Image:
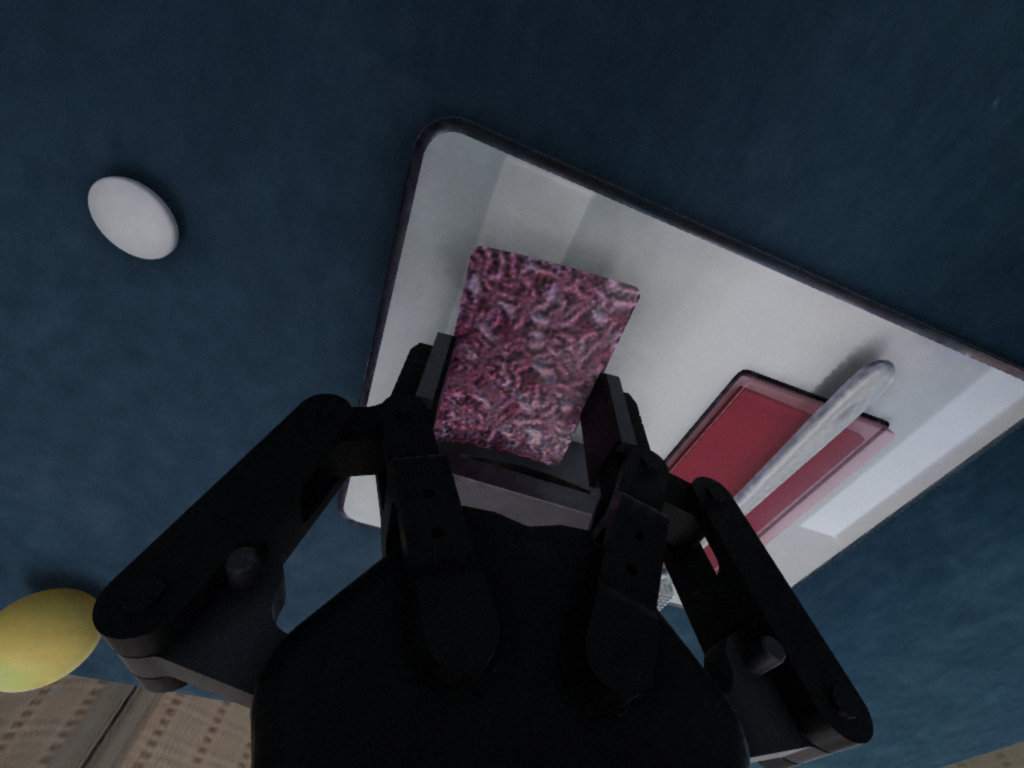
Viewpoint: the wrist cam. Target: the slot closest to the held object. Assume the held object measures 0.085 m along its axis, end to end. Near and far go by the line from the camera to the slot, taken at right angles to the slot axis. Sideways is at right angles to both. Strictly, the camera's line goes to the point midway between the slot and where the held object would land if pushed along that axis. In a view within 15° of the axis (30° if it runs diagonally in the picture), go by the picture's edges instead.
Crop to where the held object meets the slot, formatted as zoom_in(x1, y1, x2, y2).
zoom_in(280, 220, 630, 570)
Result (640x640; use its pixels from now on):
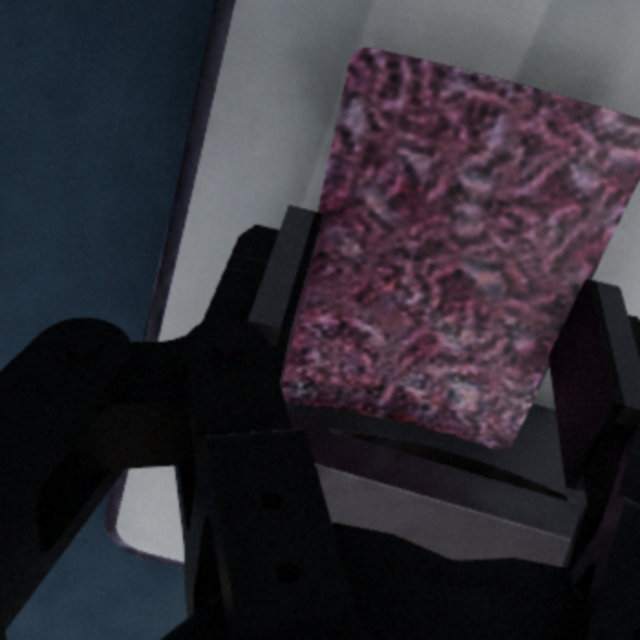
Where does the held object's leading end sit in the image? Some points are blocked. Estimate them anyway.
(395,423)
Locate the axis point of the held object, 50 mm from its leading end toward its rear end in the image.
(455,250)
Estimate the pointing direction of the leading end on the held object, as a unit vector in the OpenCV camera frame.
[-0.26, 0.77, 0.58]
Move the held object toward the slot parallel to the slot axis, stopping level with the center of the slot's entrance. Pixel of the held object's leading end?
(390,433)
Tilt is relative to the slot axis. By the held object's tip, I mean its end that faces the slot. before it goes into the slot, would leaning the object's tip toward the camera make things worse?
no
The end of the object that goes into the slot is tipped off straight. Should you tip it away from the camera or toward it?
toward
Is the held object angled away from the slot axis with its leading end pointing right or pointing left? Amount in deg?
right, 5 deg
